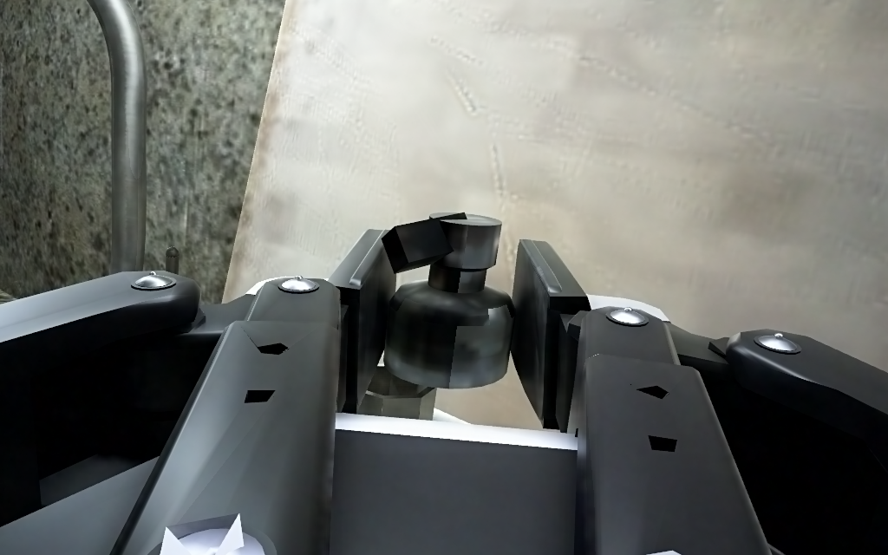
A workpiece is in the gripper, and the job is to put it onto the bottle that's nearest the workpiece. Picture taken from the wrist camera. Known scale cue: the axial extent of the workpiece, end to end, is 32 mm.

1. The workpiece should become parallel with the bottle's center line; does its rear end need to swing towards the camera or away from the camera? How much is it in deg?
away, 2°
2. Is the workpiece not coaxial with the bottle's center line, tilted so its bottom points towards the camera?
no
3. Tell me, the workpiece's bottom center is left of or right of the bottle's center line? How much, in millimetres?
right, 11.1 mm
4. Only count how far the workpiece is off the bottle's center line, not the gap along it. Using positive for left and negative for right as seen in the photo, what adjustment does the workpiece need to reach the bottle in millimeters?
+11.1 mm
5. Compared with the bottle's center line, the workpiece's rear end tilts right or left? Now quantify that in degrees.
0°
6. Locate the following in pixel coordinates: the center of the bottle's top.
[388, 379]
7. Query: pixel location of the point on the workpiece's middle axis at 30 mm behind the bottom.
[465, 220]
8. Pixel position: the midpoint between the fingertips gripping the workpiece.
[453, 292]
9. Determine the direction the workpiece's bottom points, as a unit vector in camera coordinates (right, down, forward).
[-0.13, 0.96, 0.24]
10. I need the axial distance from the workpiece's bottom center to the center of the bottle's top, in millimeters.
4.5 mm
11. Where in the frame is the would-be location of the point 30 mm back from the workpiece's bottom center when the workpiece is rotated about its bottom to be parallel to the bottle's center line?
[466, 219]
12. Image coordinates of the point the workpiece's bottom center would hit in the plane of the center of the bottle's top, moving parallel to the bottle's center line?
[442, 386]
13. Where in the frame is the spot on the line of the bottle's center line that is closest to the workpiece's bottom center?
[391, 358]
